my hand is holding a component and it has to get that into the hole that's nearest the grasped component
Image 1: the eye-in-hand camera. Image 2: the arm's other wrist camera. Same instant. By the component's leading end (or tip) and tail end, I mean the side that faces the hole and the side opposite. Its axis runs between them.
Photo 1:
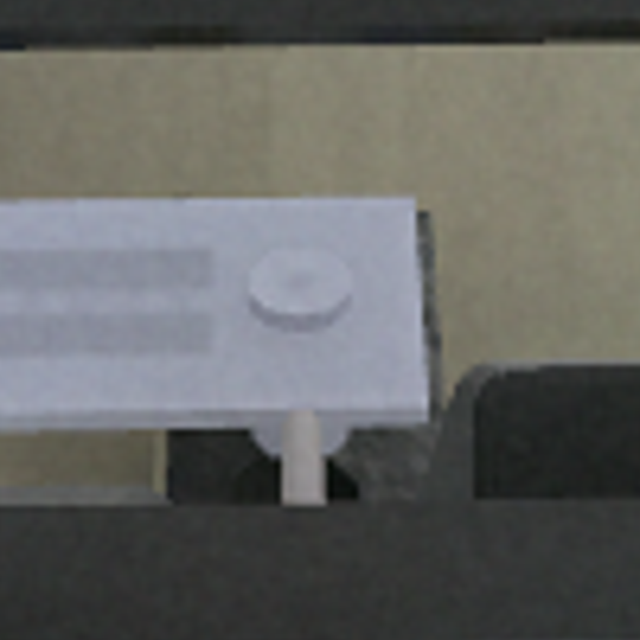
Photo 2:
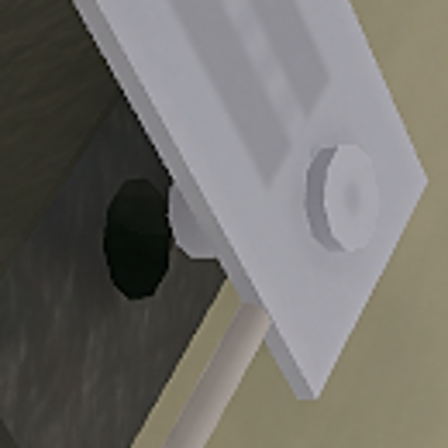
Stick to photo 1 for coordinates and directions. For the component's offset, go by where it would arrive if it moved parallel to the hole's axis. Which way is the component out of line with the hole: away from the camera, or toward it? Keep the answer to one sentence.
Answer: It is out of line away from the camera.
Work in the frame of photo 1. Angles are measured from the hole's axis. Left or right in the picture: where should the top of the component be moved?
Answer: Right
